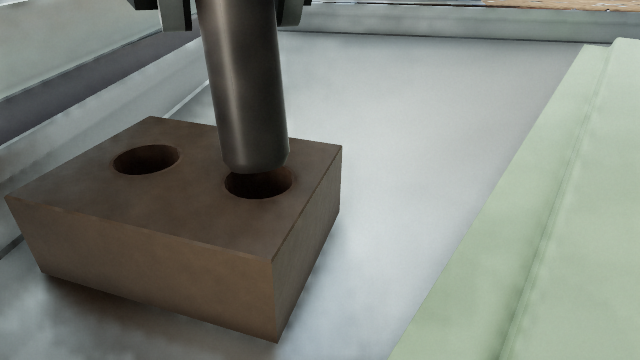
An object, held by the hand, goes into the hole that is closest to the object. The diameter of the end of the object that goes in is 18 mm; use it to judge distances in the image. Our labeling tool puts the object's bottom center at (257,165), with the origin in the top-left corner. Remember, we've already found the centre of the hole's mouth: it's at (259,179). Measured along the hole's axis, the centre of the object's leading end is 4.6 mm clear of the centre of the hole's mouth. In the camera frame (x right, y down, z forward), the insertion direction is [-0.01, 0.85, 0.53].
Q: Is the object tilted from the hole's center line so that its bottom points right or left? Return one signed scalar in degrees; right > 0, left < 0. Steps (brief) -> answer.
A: Bottom at (257,165)
30 mm back along its center line: (241,48)
If it were straight, that would be at (248,51)
The difference has a component of 6.6 px left
At about 4.27 px/mm, that's 6.6 / 4.27 = 1.5 mm
Its top leans asin(1.5 / 30) = 3° that way, so its bottom points right
So: 3

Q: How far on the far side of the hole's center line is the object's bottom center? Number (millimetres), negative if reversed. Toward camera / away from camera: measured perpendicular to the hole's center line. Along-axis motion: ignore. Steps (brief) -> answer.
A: Bottom at (257,165), hole at (259,179)
Gap along the axis ≈ 4.6 mm
Pushed straight in, it lands at (259,179)
Its miss has a component of 0.1 px to the near side
Scale that way ≈ 1.9 px/mm
Offset = 0.1 / 1.9 = 0.1 mm
So: -0.1

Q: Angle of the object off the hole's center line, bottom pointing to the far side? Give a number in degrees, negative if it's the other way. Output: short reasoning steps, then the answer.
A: If it were straight, the object would be seen about 61° from end-on
It's seen about 75° from end-on
Its top leans 75 - 61 = 14° to the far side, so its bottom points to the near side
So: -14
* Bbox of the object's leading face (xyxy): [227, 157, 288, 174]
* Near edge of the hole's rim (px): (261,199)
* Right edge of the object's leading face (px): (288,161)
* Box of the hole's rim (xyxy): [224, 162, 293, 199]
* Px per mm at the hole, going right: 3.7
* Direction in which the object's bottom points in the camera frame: [0.08, 0.95, 0.31]
